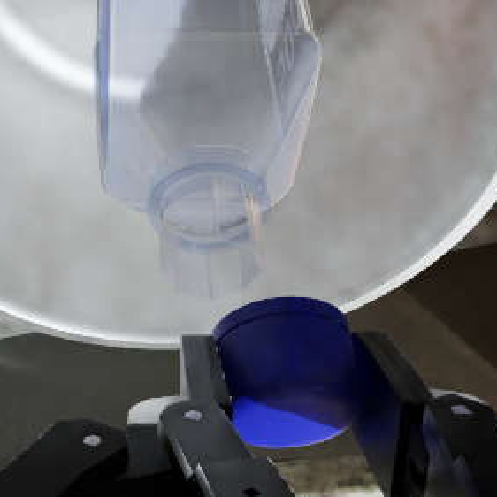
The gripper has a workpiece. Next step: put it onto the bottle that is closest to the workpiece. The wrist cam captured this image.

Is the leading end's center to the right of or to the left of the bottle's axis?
Right
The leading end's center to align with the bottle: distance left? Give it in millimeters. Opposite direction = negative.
13
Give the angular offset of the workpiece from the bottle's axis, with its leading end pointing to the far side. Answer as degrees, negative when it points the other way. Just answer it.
1
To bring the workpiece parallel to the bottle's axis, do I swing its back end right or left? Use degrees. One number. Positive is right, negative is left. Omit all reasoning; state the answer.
-1
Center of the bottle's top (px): (214, 271)
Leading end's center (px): (278, 336)
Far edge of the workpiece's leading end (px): (280, 370)
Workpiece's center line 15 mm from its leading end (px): (287, 394)
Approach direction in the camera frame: [-0.02, -0.84, 0.55]
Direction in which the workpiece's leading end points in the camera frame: [-0.03, -0.83, 0.56]
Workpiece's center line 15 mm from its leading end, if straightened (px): (286, 394)
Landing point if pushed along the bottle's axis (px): (269, 268)
